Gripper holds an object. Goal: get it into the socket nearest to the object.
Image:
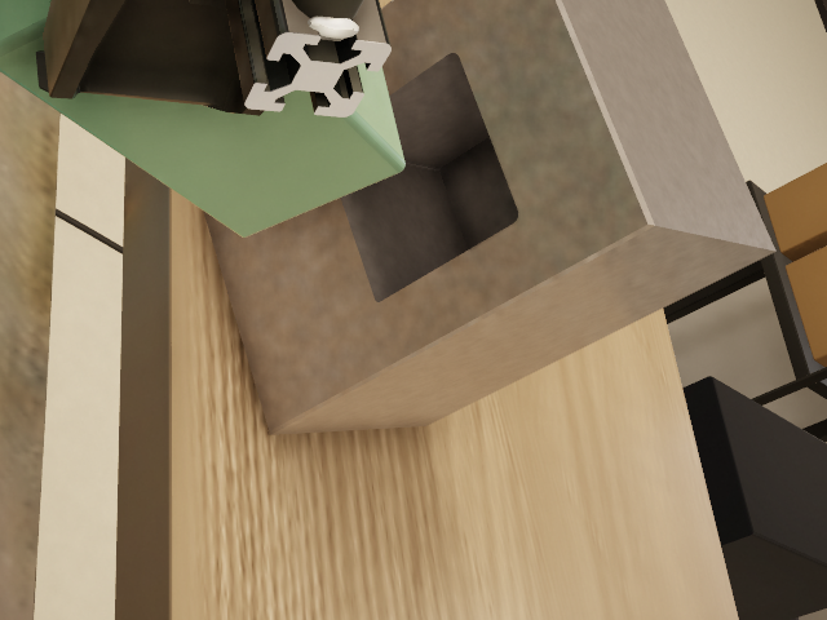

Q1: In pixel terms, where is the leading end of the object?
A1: [309, 128]
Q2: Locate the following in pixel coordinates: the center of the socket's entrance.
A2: [415, 178]
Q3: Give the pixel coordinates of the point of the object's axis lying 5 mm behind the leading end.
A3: [294, 114]
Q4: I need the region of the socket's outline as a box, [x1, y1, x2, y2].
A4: [322, 48, 521, 304]
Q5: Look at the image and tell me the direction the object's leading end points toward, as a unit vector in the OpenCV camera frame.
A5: [0.40, 0.31, 0.86]
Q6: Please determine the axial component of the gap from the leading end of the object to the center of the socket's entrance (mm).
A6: 20.3
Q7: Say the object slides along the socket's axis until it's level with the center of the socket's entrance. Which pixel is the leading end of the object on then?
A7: [386, 146]
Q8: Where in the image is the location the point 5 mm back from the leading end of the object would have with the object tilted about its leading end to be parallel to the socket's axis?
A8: [288, 123]
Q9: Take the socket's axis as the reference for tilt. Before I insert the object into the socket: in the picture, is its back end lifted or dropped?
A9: Lifted
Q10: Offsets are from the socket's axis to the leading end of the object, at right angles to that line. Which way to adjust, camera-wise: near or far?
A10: Near.
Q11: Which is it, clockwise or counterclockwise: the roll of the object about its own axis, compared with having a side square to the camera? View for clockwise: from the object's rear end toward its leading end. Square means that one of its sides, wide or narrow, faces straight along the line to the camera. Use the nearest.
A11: clockwise
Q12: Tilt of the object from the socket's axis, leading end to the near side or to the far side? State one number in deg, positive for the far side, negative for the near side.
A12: 8
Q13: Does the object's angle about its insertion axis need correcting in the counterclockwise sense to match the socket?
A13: Yes.
